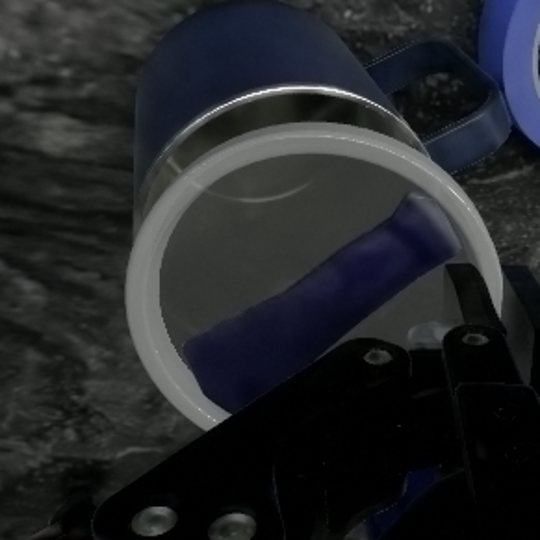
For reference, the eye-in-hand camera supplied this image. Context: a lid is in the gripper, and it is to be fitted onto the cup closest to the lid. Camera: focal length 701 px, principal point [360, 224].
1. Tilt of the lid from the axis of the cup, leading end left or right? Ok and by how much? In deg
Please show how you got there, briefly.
Leading end at [316, 298]
10 mm back along its center line: [315, 318]
If it were straight, that would be at [325, 323]
The difference has a component of 8.4 px left
At about 4.25 px/mm, that's 8.4 / 4.25 = 2.0 mm
Its tail end leans asin(2.0 / 10) = 12° that way, so its leading end points right
Answer: Right, 12°

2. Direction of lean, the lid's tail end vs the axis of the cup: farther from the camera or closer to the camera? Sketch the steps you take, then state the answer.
Leading end at [316, 298]
10 mm back along its center line: [315, 318]
If it were straight, that would be at [325, 323]
The difference has a component of 6.4 px closer to the camera
At about 3.25 px/mm, that's 6.4 / 3.25 = 2.0 mm
Its tail end leans asin(2.0 / 10) = 12° that way, so its leading end points farther from the camera
Answer: Closer

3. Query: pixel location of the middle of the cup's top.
[295, 235]

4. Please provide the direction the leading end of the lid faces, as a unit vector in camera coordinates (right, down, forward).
[-0.01, -0.39, 0.92]

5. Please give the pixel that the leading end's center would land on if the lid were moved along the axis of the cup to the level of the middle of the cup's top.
[296, 238]
